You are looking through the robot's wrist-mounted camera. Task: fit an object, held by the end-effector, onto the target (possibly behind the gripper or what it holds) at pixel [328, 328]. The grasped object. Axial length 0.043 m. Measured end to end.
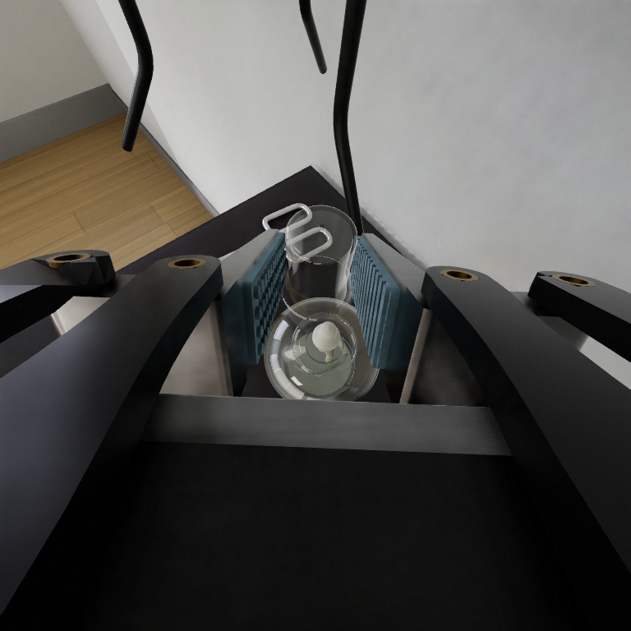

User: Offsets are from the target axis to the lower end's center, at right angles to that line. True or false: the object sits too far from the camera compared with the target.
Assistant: True

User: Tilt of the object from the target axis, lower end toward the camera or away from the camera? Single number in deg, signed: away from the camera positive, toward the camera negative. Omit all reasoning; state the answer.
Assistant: -1

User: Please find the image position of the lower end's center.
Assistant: (317, 287)

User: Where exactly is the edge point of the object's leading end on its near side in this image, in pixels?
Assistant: (311, 322)

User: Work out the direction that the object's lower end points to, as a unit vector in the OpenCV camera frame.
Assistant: [-0.02, 0.36, 0.93]

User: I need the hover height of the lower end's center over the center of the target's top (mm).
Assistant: 35.2

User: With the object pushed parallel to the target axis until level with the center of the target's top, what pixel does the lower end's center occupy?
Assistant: (315, 314)
